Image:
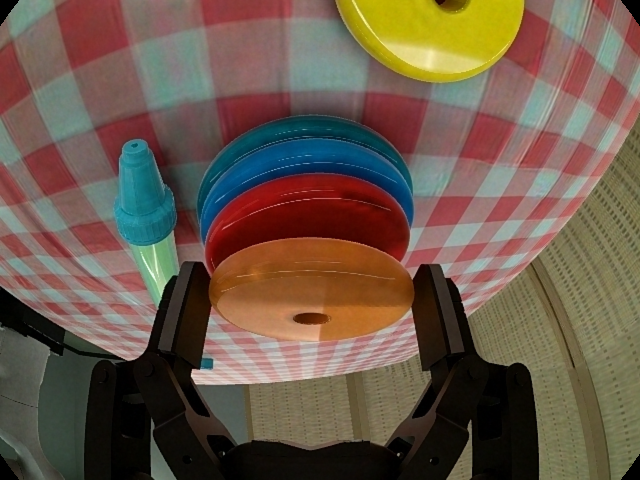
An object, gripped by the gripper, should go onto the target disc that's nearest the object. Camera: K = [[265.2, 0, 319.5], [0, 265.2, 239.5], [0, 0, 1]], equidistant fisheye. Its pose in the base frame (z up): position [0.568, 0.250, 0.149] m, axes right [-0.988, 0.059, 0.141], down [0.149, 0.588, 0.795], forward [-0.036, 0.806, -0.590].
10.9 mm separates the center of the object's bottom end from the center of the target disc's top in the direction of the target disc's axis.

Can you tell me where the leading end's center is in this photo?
x=311, y=291
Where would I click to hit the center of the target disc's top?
x=311, y=269
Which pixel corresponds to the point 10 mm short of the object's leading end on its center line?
x=311, y=312
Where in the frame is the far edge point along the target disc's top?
x=316, y=307
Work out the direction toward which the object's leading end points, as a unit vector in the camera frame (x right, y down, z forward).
[-0.01, -0.81, 0.59]
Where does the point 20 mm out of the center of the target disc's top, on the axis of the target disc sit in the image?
x=316, y=309
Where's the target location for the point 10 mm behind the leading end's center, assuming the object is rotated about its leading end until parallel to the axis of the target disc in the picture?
x=314, y=312
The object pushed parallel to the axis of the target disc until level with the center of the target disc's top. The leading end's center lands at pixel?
x=308, y=270
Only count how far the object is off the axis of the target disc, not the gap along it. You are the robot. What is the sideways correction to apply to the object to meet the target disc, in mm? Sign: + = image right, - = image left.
+1.3 mm
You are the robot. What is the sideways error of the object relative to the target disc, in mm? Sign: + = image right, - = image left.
-1.3 mm
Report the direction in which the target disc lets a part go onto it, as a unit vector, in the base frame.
[0.00, 0.00, -1.00]
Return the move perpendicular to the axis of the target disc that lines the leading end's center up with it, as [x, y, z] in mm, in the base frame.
[-1.3, -1.0, 0.0]
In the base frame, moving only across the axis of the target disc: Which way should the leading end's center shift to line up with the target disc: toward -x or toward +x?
-x
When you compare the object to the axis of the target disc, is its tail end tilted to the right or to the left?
Left
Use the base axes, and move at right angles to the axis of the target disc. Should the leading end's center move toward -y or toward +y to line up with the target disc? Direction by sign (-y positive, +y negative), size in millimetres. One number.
1.0
